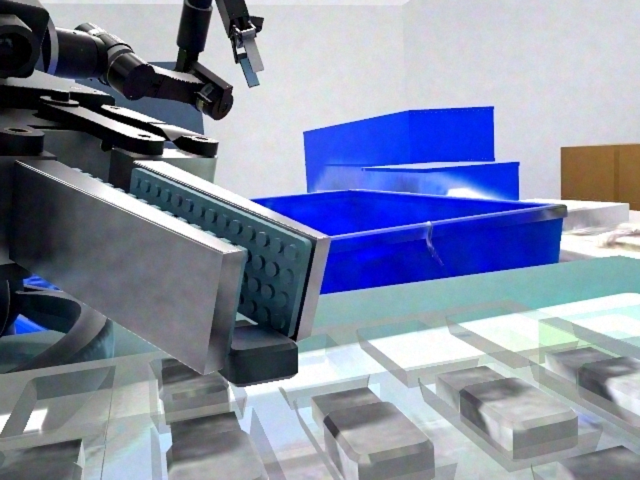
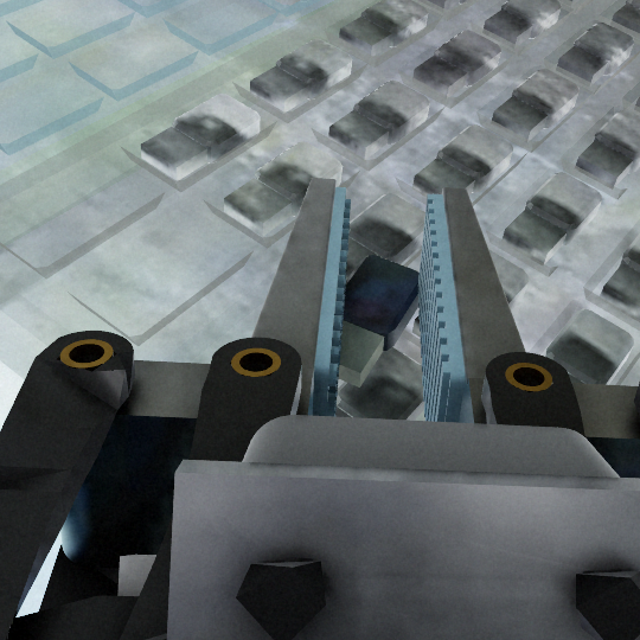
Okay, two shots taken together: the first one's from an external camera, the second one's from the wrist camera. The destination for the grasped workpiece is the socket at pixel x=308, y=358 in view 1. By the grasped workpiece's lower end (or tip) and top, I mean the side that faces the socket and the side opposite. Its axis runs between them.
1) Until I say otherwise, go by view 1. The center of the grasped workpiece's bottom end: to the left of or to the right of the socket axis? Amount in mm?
Left, 14.8 mm
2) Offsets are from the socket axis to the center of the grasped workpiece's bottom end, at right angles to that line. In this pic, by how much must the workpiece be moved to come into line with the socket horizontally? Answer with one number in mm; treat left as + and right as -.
-14.8 mm
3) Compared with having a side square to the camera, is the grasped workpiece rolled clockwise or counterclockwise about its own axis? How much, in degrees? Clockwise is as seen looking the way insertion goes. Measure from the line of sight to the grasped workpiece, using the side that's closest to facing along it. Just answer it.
Counterclockwise, 20°
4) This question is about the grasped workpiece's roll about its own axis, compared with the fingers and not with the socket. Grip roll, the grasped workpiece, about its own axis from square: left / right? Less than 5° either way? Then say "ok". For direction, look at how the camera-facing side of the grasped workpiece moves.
Left
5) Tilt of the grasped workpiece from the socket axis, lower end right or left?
Left
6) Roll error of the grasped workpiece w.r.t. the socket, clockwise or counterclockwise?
Counterclockwise
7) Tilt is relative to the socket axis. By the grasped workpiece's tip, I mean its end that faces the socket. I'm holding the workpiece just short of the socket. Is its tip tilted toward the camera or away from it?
Toward the camera.
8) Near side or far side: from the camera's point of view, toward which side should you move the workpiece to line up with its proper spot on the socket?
Far side
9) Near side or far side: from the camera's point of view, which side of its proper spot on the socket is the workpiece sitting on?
Near side
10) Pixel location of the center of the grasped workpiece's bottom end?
(243, 363)
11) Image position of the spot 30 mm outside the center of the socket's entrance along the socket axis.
(300, 235)
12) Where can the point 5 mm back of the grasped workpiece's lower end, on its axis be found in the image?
(242, 340)
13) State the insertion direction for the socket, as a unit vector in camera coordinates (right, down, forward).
[0.06, 0.99, 0.14]
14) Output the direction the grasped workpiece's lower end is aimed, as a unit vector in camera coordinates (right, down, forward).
[0.01, 0.99, 0.11]
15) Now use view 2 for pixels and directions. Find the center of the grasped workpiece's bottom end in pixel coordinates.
(365, 329)
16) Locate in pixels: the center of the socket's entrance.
(260, 335)
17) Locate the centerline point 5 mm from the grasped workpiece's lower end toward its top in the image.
(366, 313)
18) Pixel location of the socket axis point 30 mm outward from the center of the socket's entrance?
(264, 230)
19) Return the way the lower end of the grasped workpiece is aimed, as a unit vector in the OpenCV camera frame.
[-0.10, 0.71, 0.69]
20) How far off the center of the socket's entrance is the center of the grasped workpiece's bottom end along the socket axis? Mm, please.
5.5 mm
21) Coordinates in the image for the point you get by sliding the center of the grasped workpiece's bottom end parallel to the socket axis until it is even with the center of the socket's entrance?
(362, 346)
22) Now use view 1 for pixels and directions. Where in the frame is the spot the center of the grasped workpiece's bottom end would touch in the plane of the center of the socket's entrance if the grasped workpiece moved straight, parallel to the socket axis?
(245, 388)
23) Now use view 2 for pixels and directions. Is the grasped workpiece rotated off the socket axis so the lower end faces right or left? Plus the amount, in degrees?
Right, 4°
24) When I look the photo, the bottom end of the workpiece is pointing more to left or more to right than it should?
right
